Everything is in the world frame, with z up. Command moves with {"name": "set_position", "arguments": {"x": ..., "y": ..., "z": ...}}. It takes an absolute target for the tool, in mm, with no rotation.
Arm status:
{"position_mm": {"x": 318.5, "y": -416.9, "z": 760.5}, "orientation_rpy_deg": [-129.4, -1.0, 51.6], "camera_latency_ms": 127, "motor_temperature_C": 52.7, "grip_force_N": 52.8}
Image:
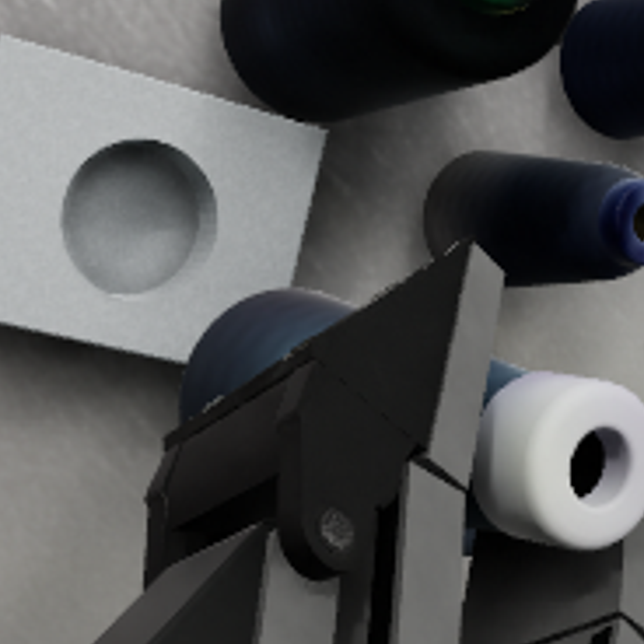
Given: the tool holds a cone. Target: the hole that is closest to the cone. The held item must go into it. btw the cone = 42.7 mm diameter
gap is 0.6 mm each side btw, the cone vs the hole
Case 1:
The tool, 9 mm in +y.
{"name": "set_position", "arguments": {"x": 318.5, "y": -407.9, "z": 760.5}}
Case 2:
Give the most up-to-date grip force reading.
52.8 N
